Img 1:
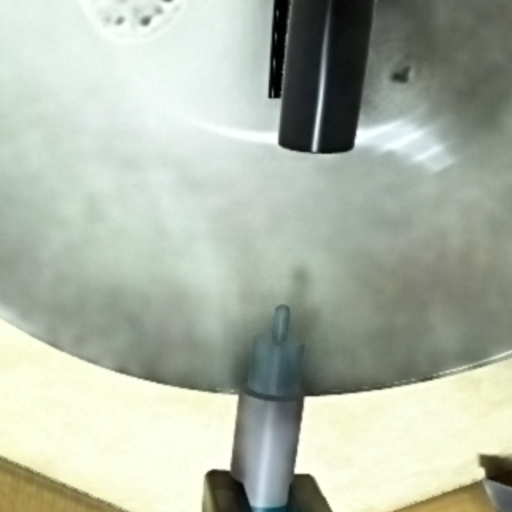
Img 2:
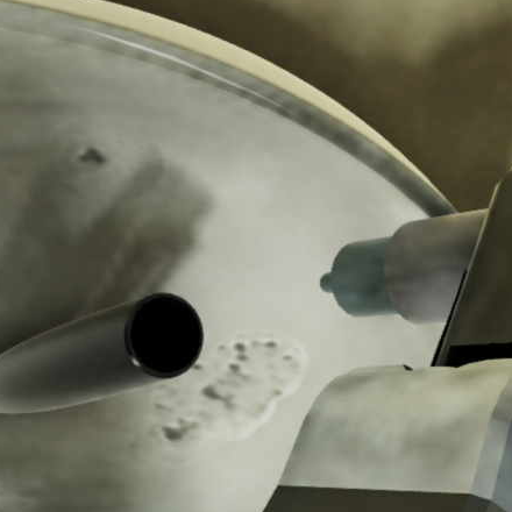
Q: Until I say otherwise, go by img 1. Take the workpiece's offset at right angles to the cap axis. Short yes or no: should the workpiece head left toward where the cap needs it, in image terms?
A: No

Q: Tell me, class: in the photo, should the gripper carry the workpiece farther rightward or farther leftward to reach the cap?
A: It should carry it farther rightward.

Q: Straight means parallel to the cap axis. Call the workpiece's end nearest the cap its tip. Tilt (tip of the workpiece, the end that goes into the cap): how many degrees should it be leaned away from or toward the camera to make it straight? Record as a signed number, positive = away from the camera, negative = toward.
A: -9°

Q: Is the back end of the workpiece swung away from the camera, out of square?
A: No

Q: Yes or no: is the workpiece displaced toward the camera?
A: No
